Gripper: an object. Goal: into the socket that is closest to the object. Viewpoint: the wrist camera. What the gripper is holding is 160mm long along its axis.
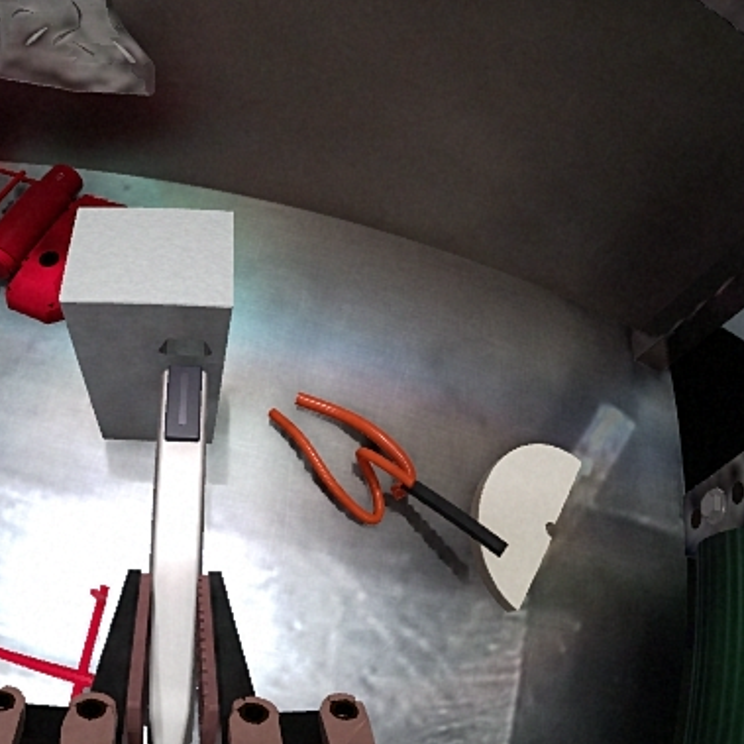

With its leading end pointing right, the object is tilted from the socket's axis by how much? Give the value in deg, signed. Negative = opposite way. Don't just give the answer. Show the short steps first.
Leading end at (184, 370)
50 mm back along its center line: (177, 507)
If it were straight, that would be at (177, 507)
The difference has a component of 0.5 px right
At about 3.12 px/mm, that's 0.5 / 3.12 = 0.2 mm
Its tail end leans asin(0.2 / 50) = 0° that way
=> 0

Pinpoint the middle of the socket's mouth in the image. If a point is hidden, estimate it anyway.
(185, 347)

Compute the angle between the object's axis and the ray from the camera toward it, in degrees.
61

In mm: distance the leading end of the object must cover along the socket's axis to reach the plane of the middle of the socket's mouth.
7.0 mm

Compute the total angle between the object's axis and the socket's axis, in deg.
0
